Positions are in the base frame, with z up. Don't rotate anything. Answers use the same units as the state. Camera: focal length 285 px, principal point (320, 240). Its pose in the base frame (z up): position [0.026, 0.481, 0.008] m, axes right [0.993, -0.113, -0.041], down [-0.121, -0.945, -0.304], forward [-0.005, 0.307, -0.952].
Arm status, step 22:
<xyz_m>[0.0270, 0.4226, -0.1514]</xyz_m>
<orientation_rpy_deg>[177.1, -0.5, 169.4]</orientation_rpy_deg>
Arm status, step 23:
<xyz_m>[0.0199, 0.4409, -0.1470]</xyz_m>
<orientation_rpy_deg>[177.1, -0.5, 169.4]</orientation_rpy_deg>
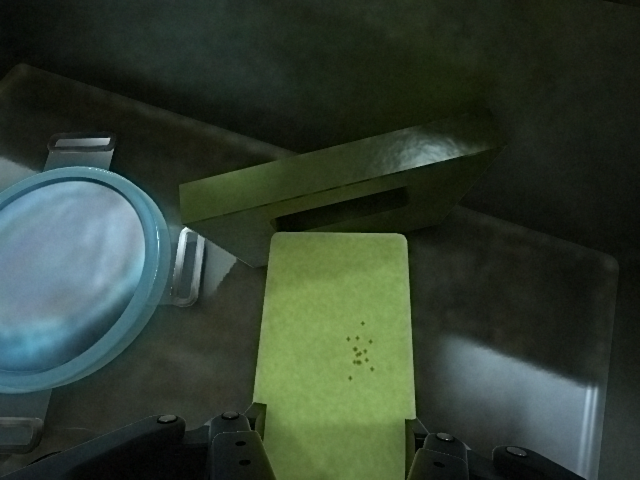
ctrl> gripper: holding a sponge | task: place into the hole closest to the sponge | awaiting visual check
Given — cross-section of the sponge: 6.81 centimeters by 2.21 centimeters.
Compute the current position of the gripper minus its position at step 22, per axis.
[-0.0071, 0.0183, 0.0044]
